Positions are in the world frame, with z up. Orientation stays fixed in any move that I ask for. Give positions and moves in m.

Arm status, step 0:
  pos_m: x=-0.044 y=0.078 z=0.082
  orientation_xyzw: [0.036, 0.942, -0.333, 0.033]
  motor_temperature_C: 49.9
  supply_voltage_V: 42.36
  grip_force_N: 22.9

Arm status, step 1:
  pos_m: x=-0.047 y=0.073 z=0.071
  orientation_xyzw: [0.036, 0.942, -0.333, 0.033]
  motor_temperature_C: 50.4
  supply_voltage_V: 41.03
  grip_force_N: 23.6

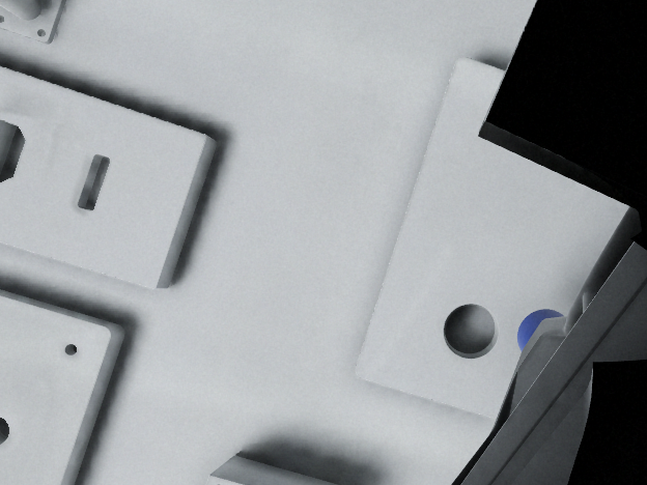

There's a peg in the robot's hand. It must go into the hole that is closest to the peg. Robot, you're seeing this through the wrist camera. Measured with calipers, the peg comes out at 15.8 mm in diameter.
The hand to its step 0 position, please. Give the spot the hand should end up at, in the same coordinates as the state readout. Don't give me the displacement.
x=-0.044 y=0.078 z=0.082

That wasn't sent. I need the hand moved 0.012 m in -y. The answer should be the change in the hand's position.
x=0.000 y=-0.012 z=0.000
